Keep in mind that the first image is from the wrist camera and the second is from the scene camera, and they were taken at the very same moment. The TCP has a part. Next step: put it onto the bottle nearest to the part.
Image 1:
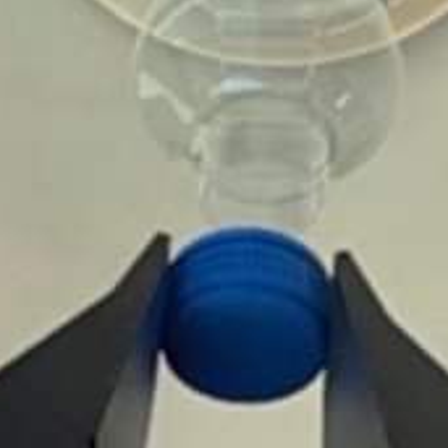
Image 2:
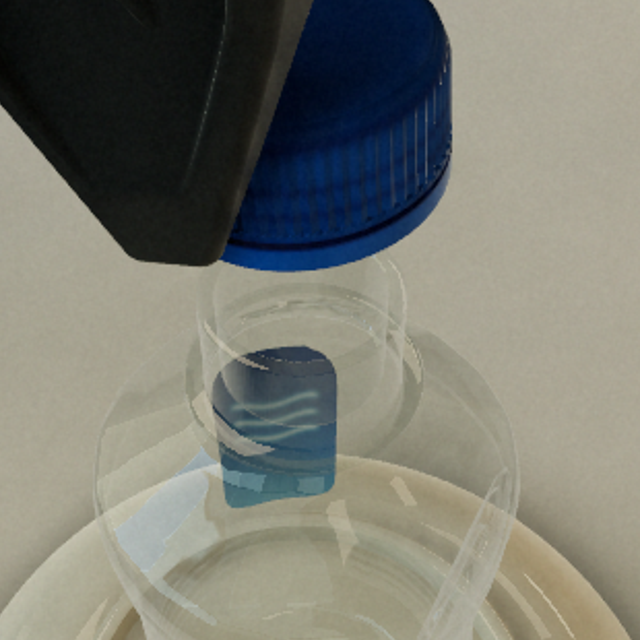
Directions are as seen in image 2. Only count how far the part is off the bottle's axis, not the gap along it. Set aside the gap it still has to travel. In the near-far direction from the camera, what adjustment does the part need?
Move it farther from the camera.
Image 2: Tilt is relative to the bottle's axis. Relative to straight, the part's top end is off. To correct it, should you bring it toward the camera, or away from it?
toward
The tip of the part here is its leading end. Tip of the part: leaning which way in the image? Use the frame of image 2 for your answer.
Right
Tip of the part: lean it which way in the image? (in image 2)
Left
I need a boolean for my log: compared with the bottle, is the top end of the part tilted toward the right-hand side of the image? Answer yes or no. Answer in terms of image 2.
no
